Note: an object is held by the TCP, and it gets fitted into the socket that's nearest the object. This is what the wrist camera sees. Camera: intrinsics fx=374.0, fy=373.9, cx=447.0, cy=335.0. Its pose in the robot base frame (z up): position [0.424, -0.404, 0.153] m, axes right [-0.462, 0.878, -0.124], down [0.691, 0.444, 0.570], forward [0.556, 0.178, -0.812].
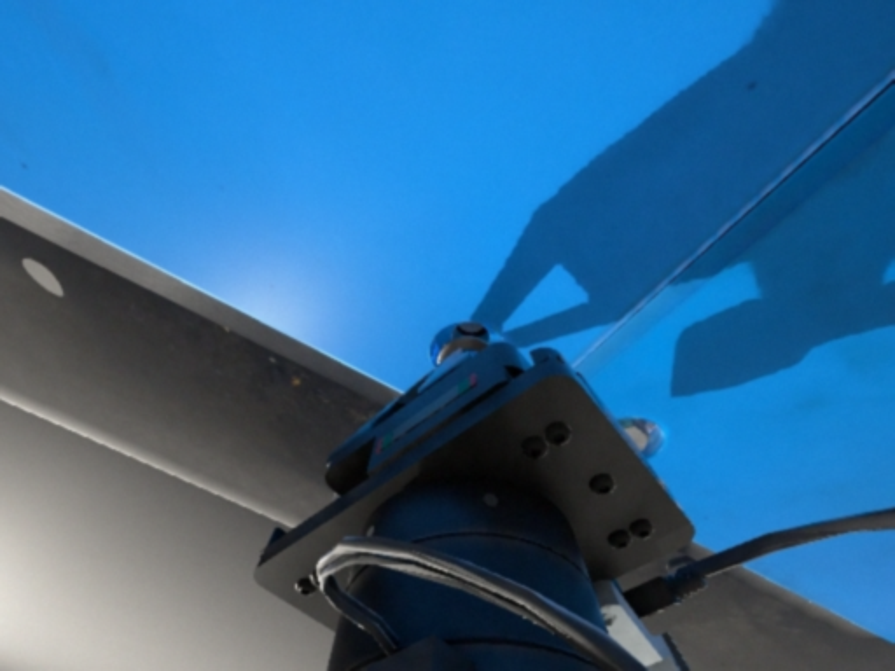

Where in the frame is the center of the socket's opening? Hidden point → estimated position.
(468, 354)
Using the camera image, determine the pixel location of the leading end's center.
(467, 361)
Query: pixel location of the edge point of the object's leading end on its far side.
(464, 384)
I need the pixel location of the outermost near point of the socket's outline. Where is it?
(472, 322)
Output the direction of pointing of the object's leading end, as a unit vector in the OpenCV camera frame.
[0.09, -0.50, 0.86]
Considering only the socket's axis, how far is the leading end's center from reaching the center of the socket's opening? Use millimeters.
5.9 mm
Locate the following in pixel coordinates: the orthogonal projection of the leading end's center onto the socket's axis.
(467, 362)
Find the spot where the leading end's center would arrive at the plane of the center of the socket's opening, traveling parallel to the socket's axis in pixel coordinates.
(468, 354)
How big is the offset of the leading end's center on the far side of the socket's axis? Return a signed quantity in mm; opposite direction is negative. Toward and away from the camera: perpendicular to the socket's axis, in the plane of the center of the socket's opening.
-0.4
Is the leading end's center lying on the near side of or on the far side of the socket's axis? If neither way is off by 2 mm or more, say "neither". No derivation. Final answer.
neither
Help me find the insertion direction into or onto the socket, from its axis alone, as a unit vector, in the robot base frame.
[0.00, 0.00, -1.00]
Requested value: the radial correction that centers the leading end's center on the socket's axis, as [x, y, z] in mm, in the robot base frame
[0.4, 0.1, 0.0]
